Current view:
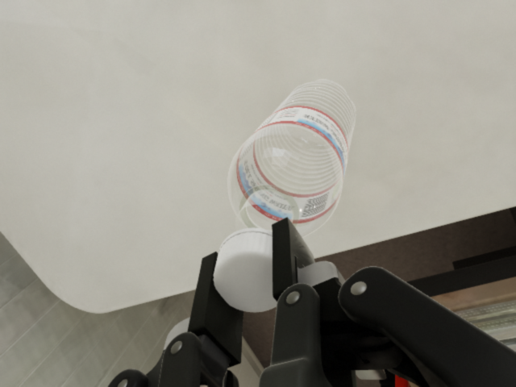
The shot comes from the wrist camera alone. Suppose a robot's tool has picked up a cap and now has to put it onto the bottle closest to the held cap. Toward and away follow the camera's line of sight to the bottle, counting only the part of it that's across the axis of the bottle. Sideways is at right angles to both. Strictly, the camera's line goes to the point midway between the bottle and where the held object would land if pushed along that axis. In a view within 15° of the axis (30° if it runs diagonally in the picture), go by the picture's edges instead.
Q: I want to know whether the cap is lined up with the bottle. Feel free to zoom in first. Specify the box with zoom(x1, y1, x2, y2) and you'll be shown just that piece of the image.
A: zoom(160, 90, 360, 290)
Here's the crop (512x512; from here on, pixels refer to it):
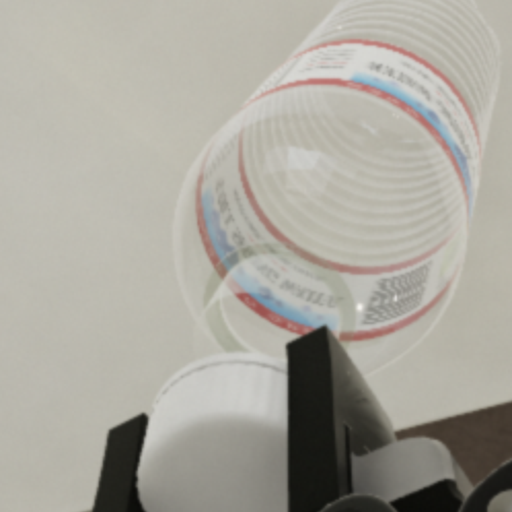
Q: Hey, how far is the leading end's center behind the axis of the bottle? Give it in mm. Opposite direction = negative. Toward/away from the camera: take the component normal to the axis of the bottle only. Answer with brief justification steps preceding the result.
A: Leading end at (242, 432), bottle at (277, 315)
Gap along the axis ≈ 39.6 mm
Pushed straight on, it lands at (303, 304)
Its miss has a component of 21.3 px toward the viewer
Scale that way ≈ 4.45 px/mm
Offset = 21.3 / 4.45 = 4.8 mm
Final answer: -4.8
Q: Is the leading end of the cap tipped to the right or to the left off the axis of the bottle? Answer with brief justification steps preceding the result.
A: Leading end at (242, 432)
10 mm back along its center line: (237, 474)
If it were straight, that would be at (222, 474)
The difference has a component of 13.7 px to the right
At about 7.04 px/mm, that's 13.7 / 7.04 = 1.9 mm
Its back end leans asin(1.9 / 10) = 11° that way, so its leading end points to the left
Final answer: left
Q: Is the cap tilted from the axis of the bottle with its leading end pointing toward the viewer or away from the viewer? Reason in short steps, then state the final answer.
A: Leading end at (242, 432)
10 mm back along its center line: (237, 474)
If it were straight, that would be at (222, 474)
The difference has a component of 5.9 px toward the viewer
At about 5.2 px/mm, that's 5.9 / 5.2 = 1.1 mm
Its back end leans asin(1.1 / 10) = 6° that way, so its leading end points away from the viewer
Final answer: away
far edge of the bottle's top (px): (249, 371)
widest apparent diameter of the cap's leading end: 186 px
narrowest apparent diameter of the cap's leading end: 152 px
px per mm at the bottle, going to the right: 5.3
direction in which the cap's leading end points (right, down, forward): [0.06, -0.44, 0.90]
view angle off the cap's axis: 36 degrees
